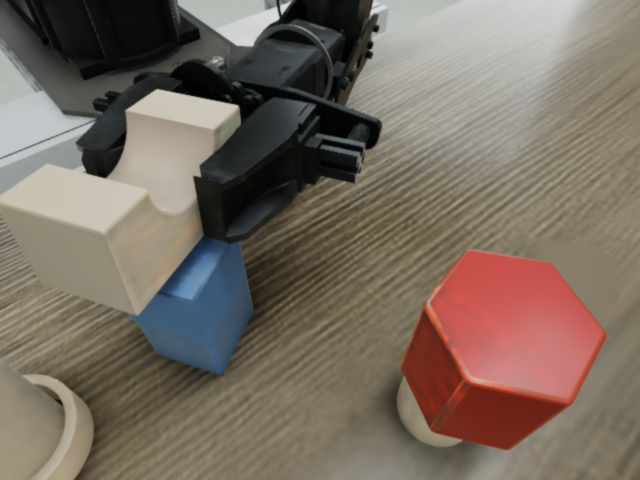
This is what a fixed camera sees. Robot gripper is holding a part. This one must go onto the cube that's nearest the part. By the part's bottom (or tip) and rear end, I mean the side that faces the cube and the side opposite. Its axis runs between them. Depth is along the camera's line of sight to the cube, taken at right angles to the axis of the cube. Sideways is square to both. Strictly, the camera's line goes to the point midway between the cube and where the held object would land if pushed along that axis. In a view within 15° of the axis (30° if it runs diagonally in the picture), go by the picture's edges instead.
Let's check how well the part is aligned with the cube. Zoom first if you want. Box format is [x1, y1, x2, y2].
[0, 80, 350, 430]
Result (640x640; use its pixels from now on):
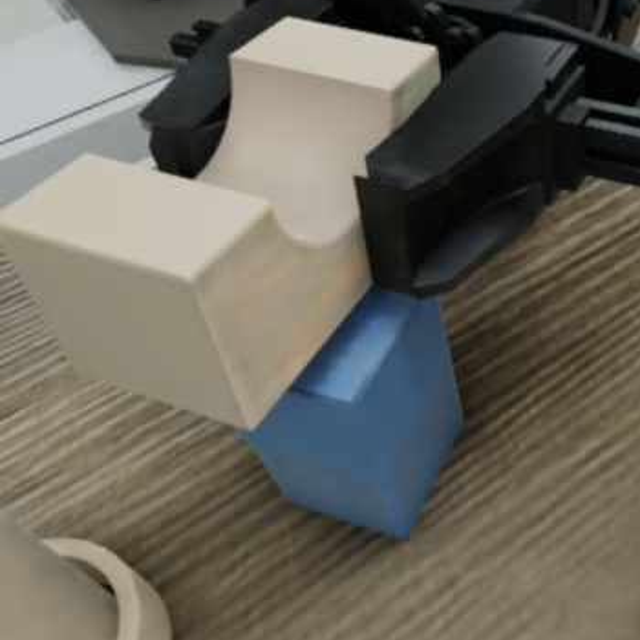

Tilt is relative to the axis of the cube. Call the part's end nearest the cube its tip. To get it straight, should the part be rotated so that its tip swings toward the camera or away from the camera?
Away from the camera

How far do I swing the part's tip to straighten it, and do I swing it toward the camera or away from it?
7°, away from the camera

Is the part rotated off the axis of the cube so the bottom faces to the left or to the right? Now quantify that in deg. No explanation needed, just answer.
5 degrees left

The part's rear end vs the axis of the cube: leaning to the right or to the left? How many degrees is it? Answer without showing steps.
5 degrees right

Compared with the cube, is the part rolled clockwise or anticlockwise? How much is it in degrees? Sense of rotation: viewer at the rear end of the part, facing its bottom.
1 degree clockwise

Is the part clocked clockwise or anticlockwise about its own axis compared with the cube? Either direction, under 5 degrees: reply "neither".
neither

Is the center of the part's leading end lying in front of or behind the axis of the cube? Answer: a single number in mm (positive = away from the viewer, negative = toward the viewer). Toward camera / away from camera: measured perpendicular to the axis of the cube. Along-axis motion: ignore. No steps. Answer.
5.7

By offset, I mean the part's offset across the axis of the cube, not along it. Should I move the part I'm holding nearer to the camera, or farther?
I should move it nearer.
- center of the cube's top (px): (316, 313)
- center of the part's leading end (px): (288, 270)
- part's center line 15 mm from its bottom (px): (267, 196)
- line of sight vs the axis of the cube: 41 degrees
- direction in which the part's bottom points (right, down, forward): [-0.04, 0.73, 0.68]
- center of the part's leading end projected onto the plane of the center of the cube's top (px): (298, 292)
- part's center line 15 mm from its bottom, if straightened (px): (261, 206)
